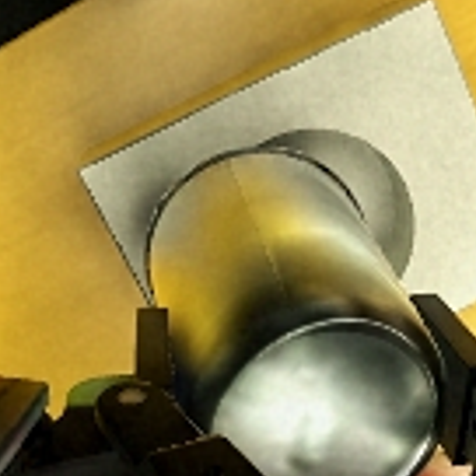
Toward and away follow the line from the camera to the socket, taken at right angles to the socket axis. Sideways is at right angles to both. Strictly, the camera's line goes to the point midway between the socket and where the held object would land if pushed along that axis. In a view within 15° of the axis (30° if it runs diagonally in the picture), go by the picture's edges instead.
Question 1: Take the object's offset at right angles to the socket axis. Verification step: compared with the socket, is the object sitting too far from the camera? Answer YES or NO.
NO
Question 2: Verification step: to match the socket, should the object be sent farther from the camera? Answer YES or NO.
YES
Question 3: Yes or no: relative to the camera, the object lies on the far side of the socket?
No
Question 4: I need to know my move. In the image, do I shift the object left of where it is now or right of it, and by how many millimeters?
Right of it, 17.0 mm
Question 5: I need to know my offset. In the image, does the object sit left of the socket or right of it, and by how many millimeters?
Left of it, 17.0 mm
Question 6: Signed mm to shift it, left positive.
-17.0 mm
